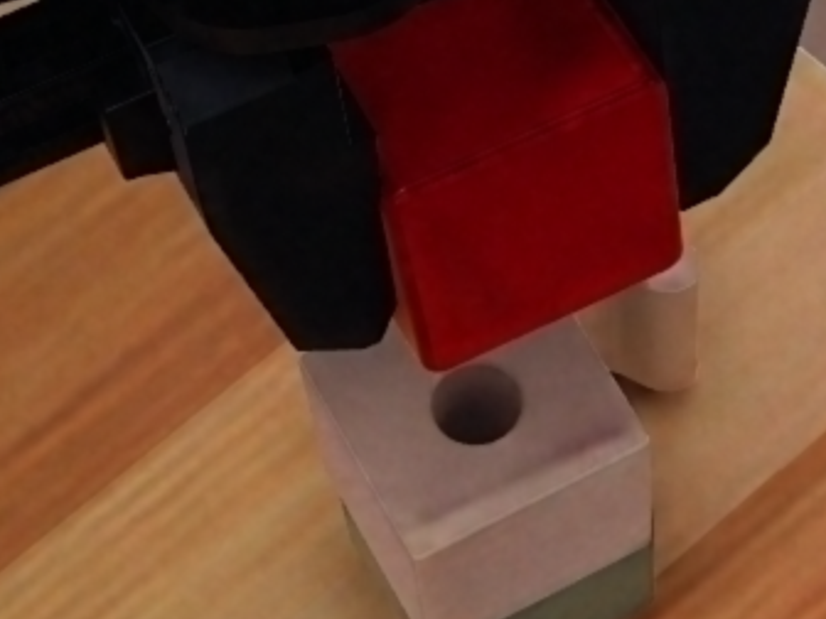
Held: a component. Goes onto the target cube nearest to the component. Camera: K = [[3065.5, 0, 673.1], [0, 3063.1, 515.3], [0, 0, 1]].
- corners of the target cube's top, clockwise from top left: (292, 354), (531, 238), (656, 439), (412, 562)

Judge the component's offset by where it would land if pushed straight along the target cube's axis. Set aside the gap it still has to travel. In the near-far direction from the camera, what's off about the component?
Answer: It's too far from the camera.

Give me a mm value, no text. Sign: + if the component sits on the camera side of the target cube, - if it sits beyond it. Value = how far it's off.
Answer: -2.4
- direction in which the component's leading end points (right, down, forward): [0.06, 0.54, 0.84]
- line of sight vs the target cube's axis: 27.3°
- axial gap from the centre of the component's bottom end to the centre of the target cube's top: 33.6 mm
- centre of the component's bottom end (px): (494, 222)
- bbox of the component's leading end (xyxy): [306, 70, 687, 384]

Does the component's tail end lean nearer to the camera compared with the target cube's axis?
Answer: no
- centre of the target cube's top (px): (473, 396)

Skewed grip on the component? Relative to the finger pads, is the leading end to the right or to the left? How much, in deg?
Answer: 0.1° left
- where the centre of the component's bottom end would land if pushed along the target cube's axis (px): (511, 373)

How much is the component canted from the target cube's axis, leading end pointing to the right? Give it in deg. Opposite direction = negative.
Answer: 2.4
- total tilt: 8.4°
